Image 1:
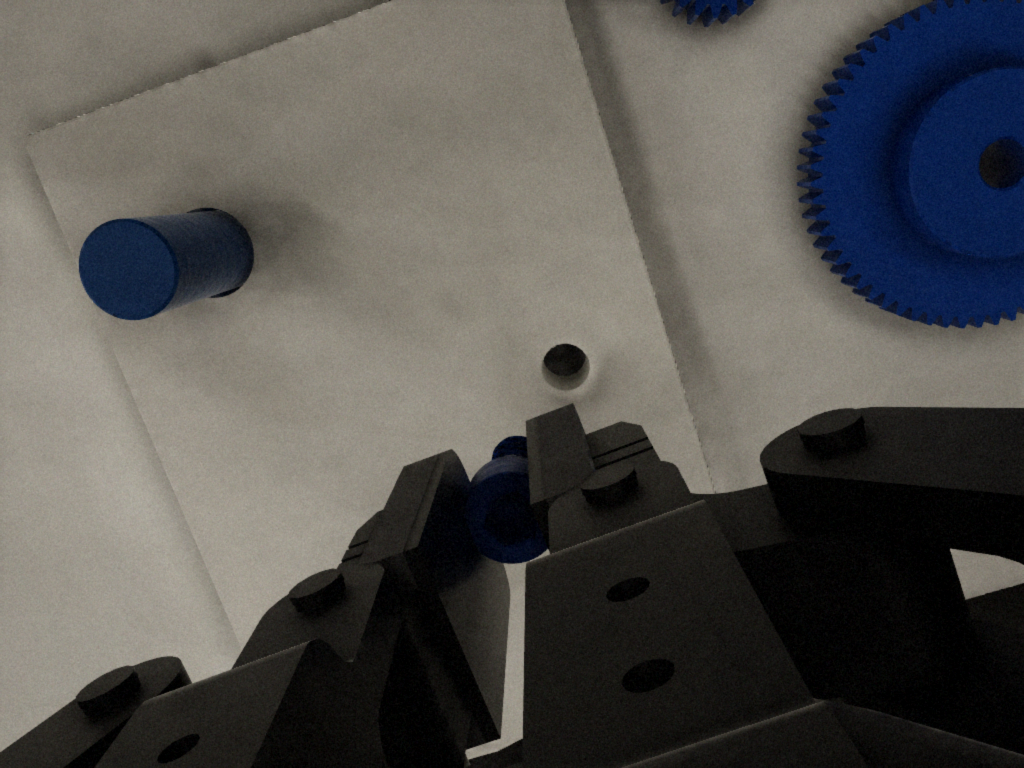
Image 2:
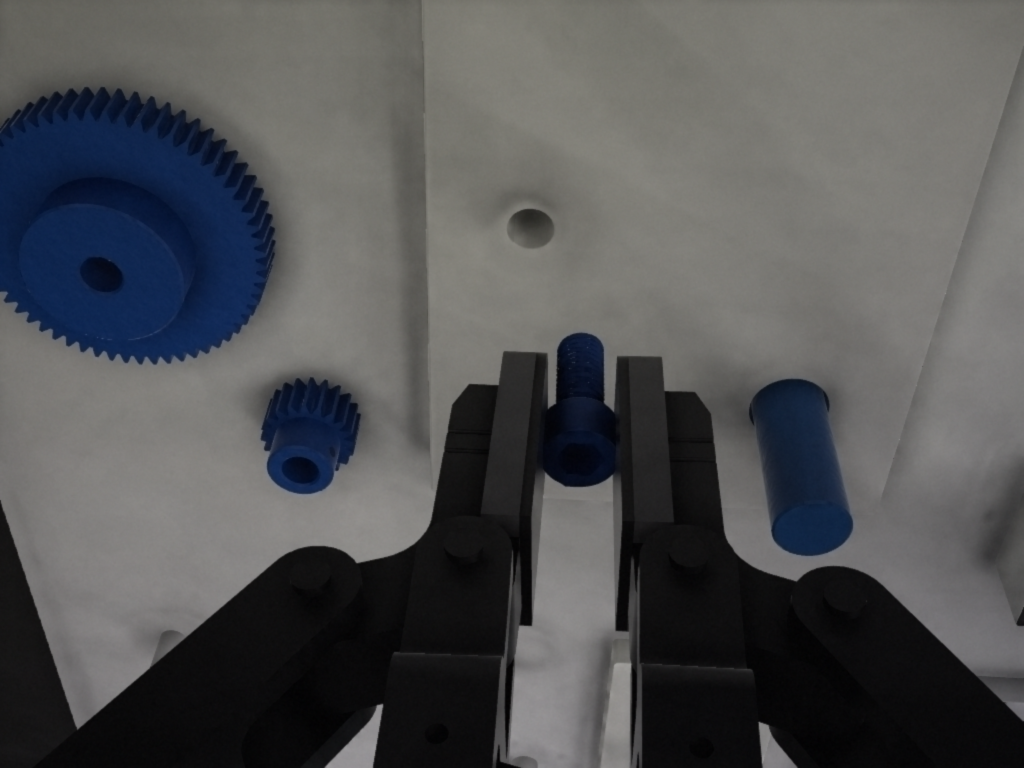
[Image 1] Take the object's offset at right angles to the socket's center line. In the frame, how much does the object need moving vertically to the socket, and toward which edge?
6.1 mm, toward the top edge
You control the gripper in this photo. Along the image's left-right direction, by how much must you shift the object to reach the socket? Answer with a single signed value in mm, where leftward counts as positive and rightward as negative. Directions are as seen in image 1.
-8.2 mm
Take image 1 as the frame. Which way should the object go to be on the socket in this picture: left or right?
right
